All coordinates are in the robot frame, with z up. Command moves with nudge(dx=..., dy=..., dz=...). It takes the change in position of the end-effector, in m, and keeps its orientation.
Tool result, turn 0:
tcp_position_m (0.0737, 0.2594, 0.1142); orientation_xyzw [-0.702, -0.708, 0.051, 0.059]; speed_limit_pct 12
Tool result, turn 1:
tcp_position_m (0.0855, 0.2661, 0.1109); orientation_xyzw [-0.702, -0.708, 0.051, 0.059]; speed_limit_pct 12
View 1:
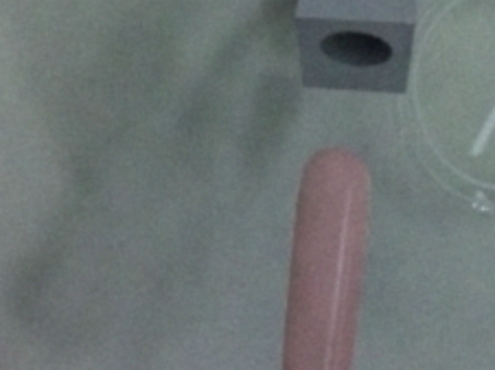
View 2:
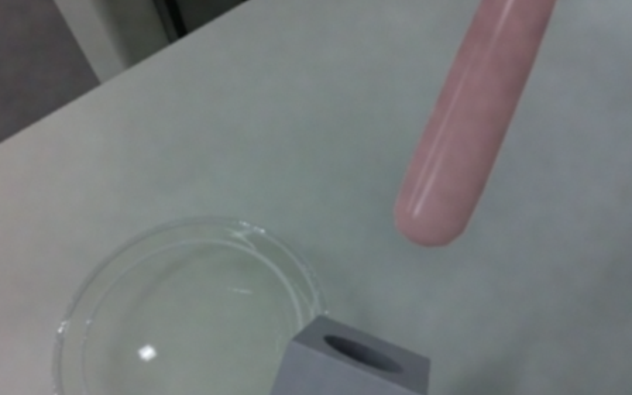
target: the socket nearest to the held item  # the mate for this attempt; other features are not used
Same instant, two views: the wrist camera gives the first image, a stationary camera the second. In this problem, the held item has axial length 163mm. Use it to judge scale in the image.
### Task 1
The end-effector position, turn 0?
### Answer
(0.0737, 0.2594, 0.1142)

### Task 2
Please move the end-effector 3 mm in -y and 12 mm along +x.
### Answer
nudge(dx=0.0120, dy=-0.0030, dz=0.0000)
